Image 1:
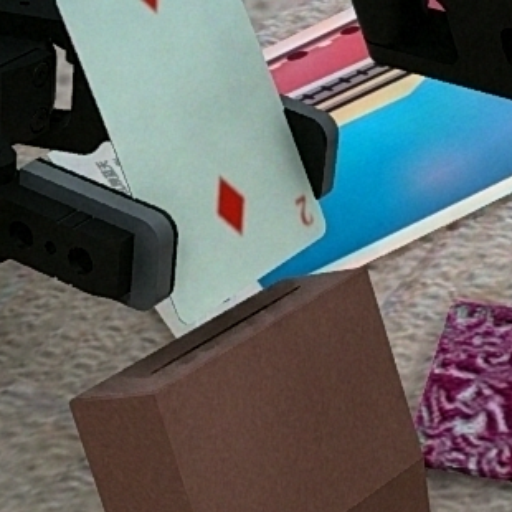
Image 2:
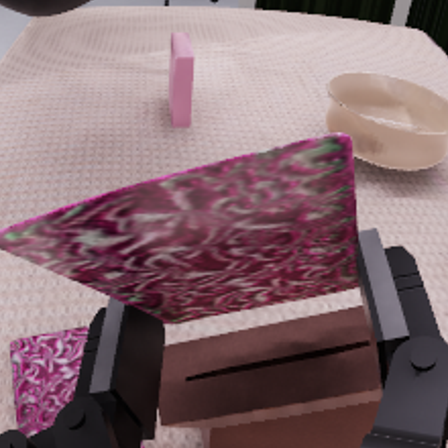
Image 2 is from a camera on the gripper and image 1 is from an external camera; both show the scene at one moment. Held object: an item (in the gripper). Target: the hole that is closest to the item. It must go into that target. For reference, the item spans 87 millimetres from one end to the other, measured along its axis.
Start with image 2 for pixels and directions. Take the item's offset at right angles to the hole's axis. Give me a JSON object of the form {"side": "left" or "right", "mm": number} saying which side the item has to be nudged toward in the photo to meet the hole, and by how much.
{"side": "right", "mm": 0.9}
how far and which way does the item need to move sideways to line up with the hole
0.9 mm right
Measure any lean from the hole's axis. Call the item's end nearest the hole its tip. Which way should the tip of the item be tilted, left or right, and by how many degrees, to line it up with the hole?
Right, 3.2 degrees
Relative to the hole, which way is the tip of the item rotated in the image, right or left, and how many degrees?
Left, 3.2 degrees
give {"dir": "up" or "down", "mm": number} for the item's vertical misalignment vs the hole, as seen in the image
{"dir": "up", "mm": 14.6}
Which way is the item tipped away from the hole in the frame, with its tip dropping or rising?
rising
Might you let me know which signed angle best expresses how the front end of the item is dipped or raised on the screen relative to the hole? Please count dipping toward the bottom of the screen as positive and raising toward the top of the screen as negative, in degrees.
-2.2°
